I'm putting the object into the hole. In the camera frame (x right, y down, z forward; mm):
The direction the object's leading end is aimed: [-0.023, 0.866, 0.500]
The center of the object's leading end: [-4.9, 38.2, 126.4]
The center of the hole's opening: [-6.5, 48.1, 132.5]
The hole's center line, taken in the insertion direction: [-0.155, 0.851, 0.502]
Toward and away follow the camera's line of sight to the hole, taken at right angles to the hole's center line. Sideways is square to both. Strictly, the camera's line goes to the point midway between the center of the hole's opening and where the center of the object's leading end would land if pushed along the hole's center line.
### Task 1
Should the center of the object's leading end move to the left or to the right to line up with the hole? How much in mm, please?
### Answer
Right, 0.2 mm
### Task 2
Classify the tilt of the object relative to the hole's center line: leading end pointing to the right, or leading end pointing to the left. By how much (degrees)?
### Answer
Right, 8°
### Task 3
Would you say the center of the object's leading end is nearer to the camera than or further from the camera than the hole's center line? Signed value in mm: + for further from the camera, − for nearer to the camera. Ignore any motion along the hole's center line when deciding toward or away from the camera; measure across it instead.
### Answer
-0.2
